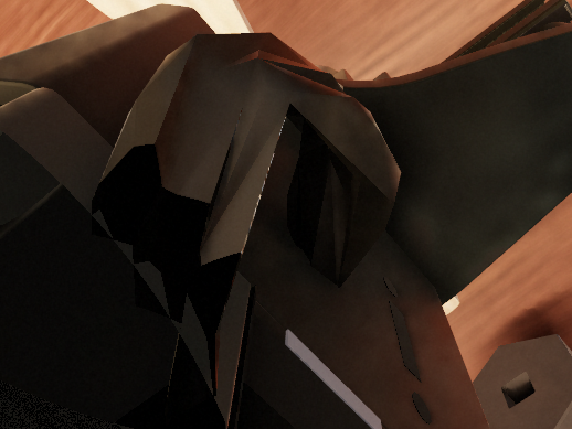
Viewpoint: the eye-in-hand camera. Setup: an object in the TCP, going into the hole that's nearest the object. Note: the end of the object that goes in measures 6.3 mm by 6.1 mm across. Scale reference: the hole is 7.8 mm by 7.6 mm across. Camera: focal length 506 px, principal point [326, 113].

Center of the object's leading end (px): [449, 304]
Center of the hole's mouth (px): [517, 389]
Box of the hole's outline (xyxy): [500, 370, 535, 409]
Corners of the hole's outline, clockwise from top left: [500, 387], [525, 370], [535, 391], [509, 409]
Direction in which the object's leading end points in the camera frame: [0.64, 0.74, 0.21]
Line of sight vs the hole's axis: 52°
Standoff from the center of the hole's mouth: 25 mm
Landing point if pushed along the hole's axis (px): [508, 374]

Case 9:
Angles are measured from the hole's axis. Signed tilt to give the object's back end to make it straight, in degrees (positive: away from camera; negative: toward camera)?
+8°

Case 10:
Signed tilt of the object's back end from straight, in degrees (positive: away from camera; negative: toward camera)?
-8°

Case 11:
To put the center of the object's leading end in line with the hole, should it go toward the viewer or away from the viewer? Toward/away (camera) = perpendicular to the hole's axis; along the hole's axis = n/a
Toward

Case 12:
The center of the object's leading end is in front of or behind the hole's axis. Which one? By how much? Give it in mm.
6 mm behind
